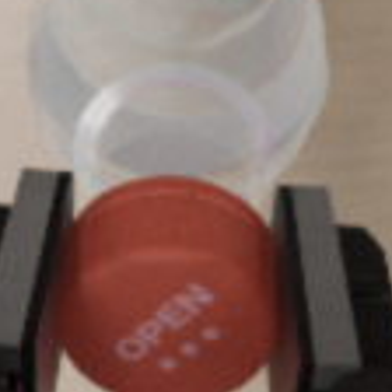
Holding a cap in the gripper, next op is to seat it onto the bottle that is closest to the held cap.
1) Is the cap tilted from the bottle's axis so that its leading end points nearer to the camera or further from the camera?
Nearer
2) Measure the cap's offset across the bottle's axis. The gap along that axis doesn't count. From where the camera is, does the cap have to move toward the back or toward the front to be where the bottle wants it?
front
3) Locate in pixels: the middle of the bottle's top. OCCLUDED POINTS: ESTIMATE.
[174, 159]
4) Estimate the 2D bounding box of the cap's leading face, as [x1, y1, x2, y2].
[65, 174, 276, 336]
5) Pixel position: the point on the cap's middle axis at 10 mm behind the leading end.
[167, 310]
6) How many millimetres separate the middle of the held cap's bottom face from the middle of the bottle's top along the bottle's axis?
25 mm
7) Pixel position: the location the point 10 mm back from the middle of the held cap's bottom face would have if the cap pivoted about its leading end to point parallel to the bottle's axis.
[169, 304]
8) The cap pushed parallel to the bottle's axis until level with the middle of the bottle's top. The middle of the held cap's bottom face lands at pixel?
[172, 169]
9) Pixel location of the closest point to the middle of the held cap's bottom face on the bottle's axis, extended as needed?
[171, 249]
